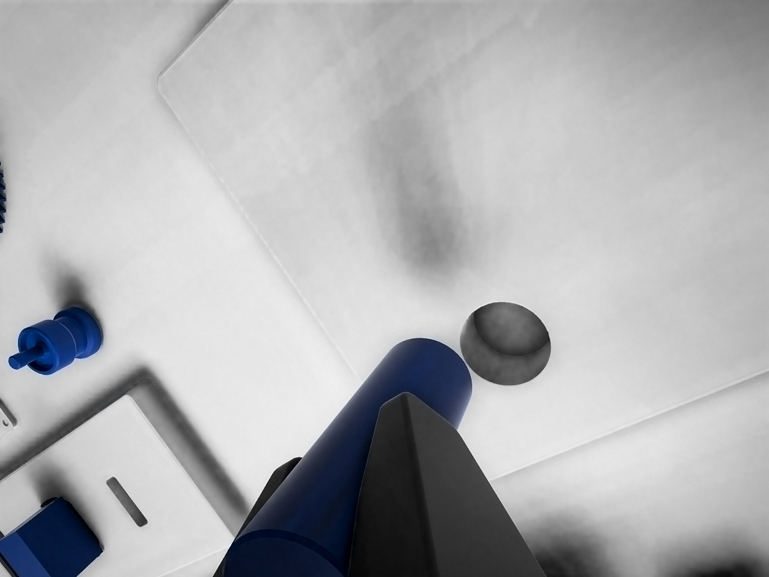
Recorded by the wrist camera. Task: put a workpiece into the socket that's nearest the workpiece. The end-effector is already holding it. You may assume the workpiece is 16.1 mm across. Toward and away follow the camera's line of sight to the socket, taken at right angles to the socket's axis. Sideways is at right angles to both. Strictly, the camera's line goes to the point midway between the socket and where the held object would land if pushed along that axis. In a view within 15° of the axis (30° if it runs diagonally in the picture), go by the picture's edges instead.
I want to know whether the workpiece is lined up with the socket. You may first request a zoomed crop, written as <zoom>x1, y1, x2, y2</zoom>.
<zoom>140, 97, 620, 577</zoom>
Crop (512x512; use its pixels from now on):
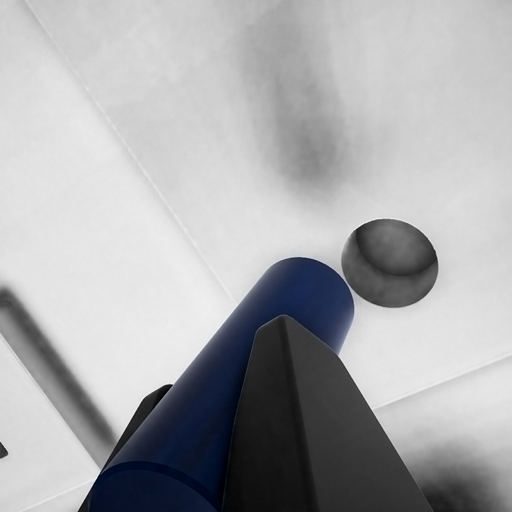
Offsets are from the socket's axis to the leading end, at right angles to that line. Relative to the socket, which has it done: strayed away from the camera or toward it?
away
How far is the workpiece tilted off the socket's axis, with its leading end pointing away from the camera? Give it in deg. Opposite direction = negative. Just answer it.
0
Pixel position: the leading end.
x=305, y=302
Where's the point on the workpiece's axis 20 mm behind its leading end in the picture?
x=265, y=368
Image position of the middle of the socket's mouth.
x=388, y=264
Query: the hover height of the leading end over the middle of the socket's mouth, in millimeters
15.9
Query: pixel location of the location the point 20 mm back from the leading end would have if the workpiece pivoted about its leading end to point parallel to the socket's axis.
x=265, y=370
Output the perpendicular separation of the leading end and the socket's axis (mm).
11.0
